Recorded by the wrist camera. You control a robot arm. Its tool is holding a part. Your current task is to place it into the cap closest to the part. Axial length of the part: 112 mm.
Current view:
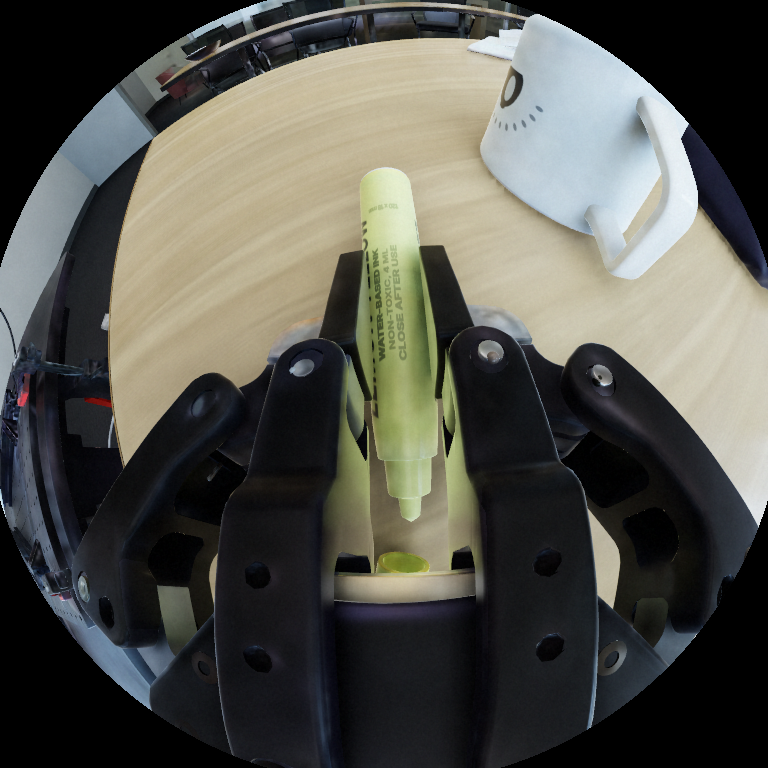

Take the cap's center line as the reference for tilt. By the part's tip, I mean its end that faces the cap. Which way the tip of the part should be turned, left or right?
It should be turned to the left.
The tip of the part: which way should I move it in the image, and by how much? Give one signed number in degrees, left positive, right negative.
11.5°
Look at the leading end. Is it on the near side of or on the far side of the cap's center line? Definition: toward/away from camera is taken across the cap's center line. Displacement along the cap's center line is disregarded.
Near side
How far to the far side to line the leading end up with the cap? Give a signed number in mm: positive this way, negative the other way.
3
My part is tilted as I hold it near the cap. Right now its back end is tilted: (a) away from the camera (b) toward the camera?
b
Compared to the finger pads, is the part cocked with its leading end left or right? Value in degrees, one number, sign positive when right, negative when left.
-0.1
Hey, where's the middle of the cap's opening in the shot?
(404, 562)
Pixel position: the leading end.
(411, 521)
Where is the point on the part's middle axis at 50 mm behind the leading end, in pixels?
(399, 342)
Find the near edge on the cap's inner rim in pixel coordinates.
(402, 572)
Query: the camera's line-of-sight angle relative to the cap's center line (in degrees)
62.8°
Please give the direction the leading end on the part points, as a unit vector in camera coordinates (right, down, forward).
[0.07, 0.99, -0.11]
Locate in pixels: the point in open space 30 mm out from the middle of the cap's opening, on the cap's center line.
(420, 469)
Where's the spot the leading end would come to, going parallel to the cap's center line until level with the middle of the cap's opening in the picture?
(402, 567)
